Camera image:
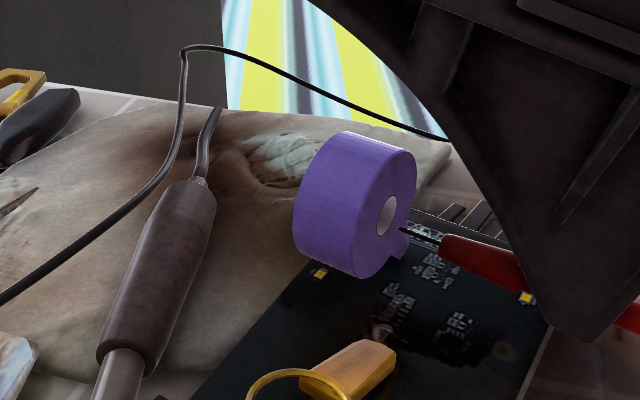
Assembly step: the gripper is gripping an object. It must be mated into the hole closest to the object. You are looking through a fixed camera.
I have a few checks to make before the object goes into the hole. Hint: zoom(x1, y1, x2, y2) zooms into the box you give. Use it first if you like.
zoom(350, 120, 500, 270)
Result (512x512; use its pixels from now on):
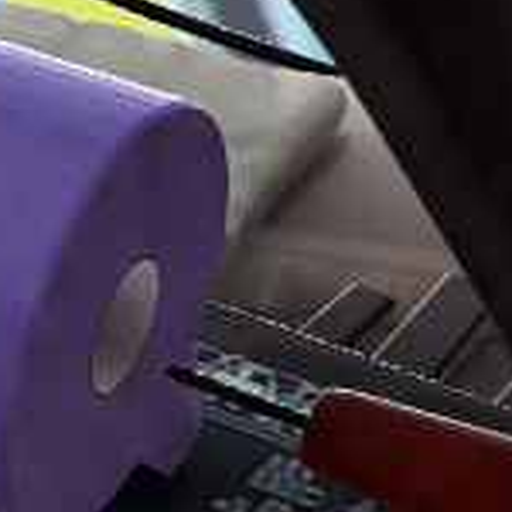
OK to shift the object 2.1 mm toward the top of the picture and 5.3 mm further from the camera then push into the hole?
No. That move goes the wrong way. Swing the object's rear end 9° nearer to the camera, pivoting on its leading end. Move the object 2.1 mm toward the top of the picture and 5.3 mm nearer to the camera. Then guide it straight in.
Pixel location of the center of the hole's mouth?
(125, 326)
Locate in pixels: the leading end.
(158, 366)
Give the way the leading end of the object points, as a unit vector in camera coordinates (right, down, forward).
[-0.89, -0.34, 0.29]
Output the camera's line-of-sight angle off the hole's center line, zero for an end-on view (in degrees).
70
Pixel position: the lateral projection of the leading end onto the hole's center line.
(147, 334)
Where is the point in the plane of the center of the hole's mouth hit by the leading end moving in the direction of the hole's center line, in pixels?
(137, 358)
